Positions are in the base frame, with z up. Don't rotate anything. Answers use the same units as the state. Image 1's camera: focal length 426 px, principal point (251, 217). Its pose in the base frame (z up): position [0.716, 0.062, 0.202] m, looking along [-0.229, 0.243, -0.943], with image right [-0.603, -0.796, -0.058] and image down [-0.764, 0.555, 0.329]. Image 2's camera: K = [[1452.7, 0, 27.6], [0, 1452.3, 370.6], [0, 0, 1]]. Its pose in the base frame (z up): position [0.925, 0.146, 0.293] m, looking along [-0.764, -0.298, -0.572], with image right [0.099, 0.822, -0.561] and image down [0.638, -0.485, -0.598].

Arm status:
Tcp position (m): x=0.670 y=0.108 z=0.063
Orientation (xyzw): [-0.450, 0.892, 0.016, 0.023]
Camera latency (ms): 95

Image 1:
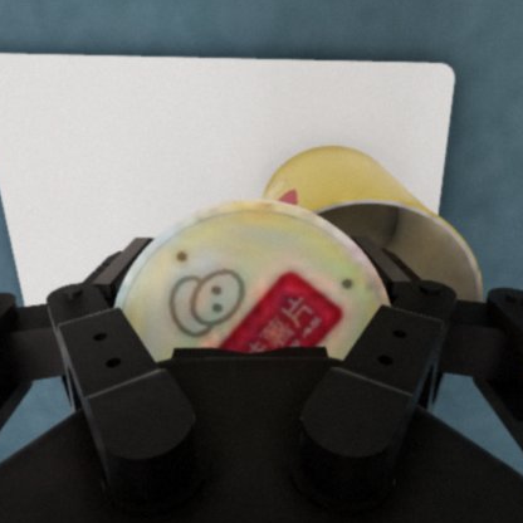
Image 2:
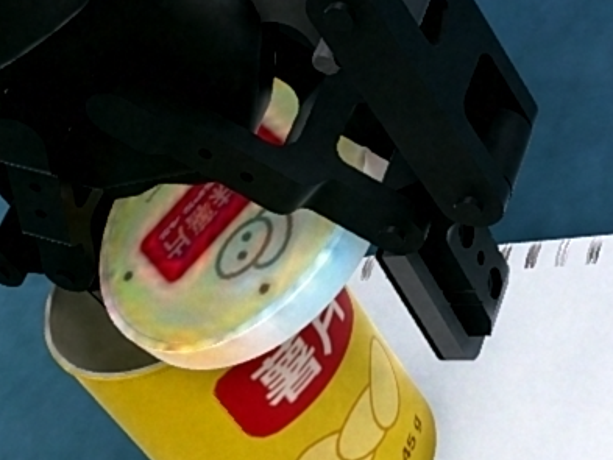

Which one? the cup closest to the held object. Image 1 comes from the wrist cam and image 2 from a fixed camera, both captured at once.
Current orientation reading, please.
[-0.450, 0.892, 0.016, 0.023]

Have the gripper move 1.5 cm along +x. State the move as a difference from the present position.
x=0.015 y=0.000 z=0.000
